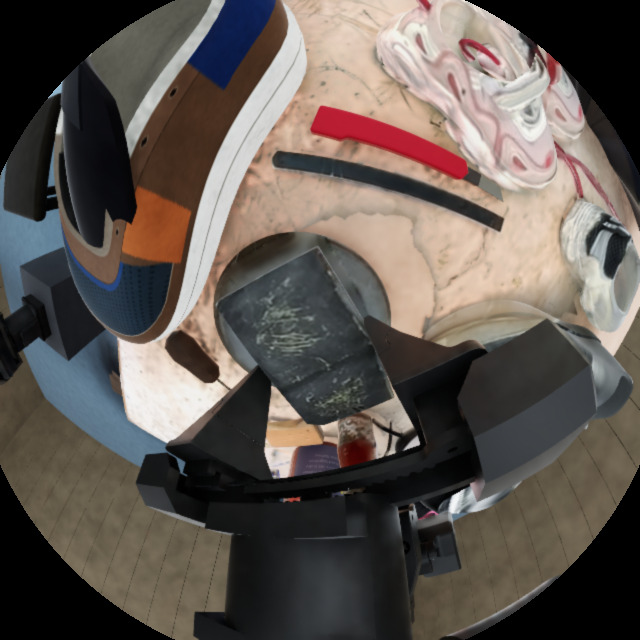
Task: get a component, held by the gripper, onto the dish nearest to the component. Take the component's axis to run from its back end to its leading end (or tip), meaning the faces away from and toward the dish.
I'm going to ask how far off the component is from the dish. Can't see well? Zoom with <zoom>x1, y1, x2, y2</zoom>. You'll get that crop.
<zoom>160, 120, 490, 450</zoom>
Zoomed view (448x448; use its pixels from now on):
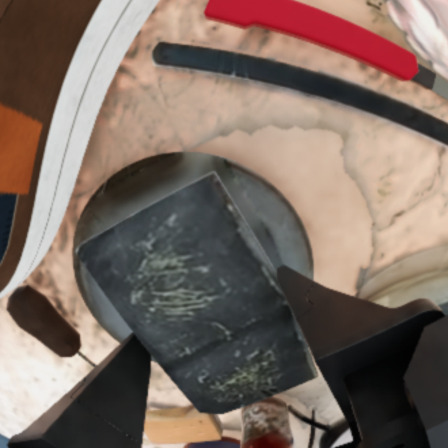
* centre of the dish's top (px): [187, 282]
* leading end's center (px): [209, 307]
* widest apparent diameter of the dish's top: 241 px
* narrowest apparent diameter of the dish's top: 212 px
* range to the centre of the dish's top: 17.9 cm
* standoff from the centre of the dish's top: 31.2 mm
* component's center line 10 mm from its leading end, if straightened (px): [208, 320]
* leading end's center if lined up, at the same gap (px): [179, 315]
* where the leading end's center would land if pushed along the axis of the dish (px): [213, 275]

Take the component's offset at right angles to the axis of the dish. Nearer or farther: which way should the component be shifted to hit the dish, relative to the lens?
Farther

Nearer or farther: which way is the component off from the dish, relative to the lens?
Nearer

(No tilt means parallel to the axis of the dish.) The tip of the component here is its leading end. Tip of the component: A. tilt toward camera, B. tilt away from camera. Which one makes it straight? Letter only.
A

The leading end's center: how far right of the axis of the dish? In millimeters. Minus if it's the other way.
12.8

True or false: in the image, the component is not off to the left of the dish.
True
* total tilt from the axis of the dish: 4 degrees
